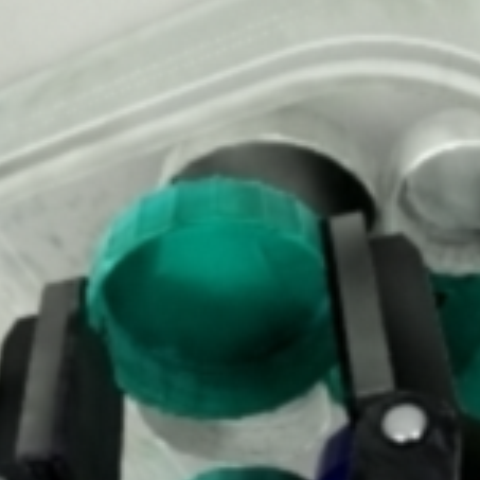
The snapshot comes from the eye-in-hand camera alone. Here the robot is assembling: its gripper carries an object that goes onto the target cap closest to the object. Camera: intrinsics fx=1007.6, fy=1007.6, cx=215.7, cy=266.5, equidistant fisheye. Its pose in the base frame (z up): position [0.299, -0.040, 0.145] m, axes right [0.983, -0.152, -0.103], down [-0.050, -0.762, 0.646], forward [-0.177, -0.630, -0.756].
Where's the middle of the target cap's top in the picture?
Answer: (268, 238)

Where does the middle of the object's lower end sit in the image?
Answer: (217, 277)

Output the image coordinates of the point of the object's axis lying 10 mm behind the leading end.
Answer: (218, 320)

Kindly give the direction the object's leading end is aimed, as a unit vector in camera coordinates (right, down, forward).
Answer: [-0.01, -0.63, 0.77]

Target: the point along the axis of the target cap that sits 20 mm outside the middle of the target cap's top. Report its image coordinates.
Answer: (259, 321)

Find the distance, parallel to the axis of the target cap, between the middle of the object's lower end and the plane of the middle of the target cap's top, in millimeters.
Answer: 10.5 mm

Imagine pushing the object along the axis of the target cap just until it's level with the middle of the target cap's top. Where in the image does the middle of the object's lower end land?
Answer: (224, 235)

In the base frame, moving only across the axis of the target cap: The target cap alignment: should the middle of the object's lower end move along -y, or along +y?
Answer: -y

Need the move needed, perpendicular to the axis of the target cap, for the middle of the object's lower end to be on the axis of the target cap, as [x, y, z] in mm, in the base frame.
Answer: [7.2, -1.1, 0.0]

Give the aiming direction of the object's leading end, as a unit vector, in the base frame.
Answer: [-0.11, 0.00, -0.99]

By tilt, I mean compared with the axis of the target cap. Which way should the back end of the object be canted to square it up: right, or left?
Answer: It should be canted left.

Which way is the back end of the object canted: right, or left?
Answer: It's canted right.

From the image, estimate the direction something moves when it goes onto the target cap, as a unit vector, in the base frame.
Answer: [0.00, 0.00, -1.00]

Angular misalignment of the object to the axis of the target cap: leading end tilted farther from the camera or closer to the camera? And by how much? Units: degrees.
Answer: farther, 2 degrees

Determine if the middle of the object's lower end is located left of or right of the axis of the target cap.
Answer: left

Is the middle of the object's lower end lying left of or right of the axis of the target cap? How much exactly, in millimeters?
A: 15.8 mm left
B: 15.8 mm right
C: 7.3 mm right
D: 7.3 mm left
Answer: D

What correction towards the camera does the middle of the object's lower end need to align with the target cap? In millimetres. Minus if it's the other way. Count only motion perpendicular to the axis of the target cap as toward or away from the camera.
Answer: 0.6
